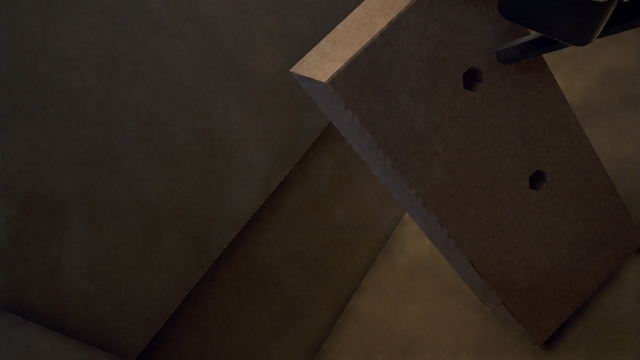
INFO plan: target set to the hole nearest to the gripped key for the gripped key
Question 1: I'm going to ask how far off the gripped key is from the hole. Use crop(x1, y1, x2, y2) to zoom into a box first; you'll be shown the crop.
crop(450, 0, 590, 140)
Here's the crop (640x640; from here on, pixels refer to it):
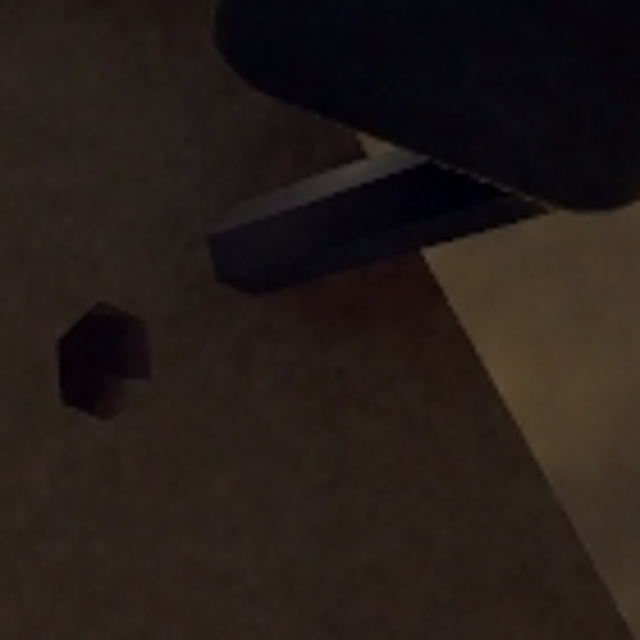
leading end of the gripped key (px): (243, 251)
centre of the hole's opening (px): (104, 362)
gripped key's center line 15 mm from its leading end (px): (414, 197)
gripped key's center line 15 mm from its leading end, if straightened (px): (427, 268)
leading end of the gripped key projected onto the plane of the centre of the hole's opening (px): (216, 248)
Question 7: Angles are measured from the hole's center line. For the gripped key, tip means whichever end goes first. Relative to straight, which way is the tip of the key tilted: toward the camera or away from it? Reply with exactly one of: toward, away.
away
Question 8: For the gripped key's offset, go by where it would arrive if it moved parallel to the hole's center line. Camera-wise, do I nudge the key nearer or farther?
nearer
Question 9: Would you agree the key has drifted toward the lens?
No
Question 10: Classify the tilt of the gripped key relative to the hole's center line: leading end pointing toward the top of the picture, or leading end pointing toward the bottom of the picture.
down
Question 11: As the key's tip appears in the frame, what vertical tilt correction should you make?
Tip tilted up
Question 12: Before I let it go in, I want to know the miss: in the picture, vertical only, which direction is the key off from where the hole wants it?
Up
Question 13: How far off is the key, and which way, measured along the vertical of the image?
7.2 mm toward the top
